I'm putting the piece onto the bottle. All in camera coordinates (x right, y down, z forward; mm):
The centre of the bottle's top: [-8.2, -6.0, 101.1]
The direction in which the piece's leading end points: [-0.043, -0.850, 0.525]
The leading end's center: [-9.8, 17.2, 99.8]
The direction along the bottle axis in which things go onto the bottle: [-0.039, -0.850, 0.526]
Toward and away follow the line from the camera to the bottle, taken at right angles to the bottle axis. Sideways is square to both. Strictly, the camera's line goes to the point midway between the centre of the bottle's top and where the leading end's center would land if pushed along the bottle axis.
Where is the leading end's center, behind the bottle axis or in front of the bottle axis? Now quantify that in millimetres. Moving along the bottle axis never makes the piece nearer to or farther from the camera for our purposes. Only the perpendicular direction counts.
behind, 11 mm
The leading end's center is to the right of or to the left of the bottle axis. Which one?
left
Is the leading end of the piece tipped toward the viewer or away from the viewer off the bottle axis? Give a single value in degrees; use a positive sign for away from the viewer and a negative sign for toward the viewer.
0
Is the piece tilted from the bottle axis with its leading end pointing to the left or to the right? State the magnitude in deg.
0°
